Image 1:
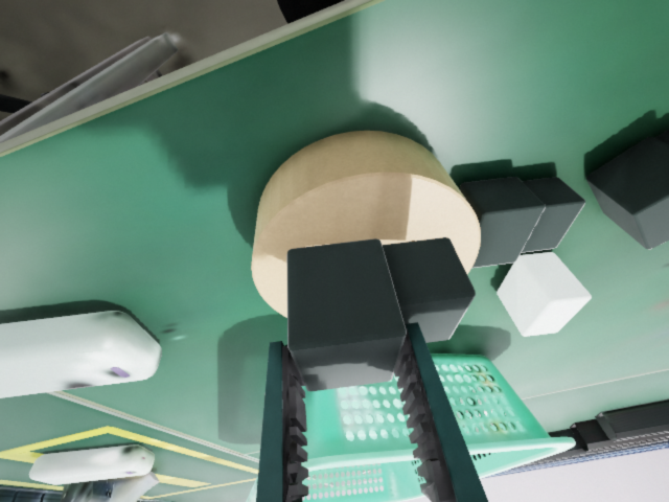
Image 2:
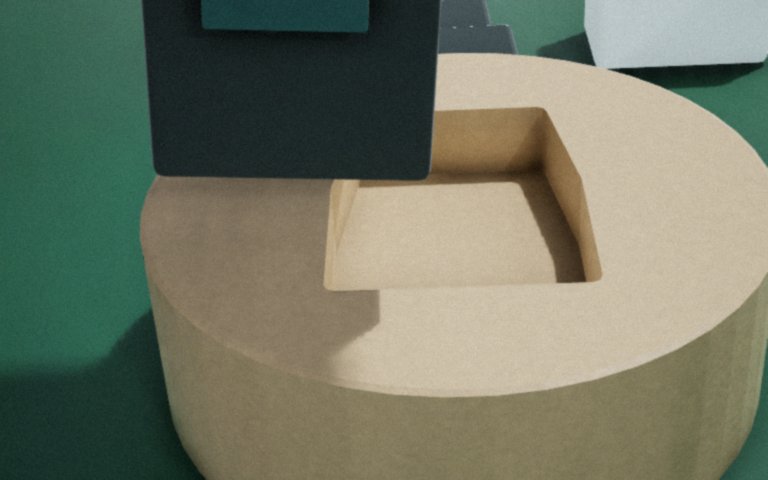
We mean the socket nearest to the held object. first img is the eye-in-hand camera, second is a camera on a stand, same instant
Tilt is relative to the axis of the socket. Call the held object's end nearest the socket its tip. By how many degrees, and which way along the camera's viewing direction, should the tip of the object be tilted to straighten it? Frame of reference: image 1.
4.7° away from the camera
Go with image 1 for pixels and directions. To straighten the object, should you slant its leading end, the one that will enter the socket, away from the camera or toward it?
away
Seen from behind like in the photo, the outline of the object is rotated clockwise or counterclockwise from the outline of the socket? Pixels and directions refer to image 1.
counterclockwise
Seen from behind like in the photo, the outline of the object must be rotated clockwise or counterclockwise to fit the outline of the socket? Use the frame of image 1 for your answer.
clockwise
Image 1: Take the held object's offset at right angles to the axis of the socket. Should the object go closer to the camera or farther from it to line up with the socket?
Farther
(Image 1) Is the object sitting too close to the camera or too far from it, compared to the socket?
Too close
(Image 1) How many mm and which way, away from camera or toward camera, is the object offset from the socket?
29.5 mm toward the camera.
